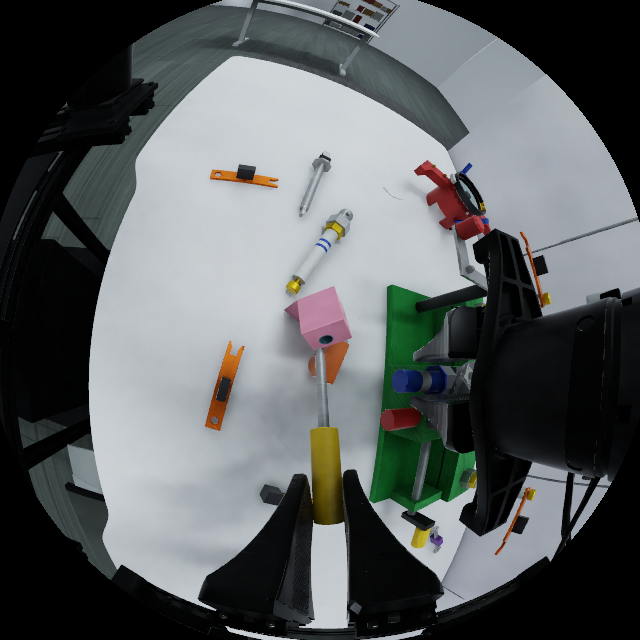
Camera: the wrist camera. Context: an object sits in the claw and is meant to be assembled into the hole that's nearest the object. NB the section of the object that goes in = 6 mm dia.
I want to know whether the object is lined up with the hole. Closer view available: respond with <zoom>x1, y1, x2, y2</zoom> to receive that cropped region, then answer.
<zoom>280, 300, 380, 400</zoom>
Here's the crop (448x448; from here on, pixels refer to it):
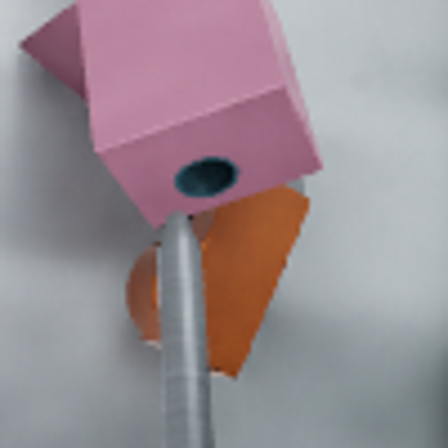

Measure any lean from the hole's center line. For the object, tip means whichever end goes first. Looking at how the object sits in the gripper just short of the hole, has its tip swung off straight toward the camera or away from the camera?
Its tip has swung 3° toward the camera.

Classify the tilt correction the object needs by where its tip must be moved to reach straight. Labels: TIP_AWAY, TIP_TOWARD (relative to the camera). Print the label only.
TIP_AWAY

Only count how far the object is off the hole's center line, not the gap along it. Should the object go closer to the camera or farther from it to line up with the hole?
Farther

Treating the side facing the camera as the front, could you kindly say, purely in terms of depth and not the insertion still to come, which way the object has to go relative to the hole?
Toward the back

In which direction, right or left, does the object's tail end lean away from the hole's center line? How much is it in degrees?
6 degrees left

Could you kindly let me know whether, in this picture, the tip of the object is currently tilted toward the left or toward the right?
The tip is tilted toward the right.

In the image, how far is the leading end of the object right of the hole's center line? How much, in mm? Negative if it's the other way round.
-5.2

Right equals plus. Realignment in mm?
5.2 mm

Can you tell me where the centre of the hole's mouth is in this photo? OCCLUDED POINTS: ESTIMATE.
(206, 178)

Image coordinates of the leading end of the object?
(176, 214)

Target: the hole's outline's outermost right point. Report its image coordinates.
(234, 172)

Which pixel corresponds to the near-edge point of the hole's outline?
(204, 161)

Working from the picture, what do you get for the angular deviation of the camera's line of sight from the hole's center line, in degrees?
54

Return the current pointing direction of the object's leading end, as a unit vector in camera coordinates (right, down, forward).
[-0.05, -0.79, 0.62]

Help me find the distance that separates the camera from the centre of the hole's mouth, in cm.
15.4 cm

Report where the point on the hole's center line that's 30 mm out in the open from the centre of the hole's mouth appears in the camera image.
(242, 356)

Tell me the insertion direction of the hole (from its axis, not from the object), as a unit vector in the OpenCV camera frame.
[-0.14, -0.73, 0.66]

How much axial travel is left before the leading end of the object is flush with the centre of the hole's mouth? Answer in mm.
9.3 mm

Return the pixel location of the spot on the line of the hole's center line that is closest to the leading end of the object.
(217, 228)

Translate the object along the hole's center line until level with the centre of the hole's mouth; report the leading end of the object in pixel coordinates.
(167, 163)
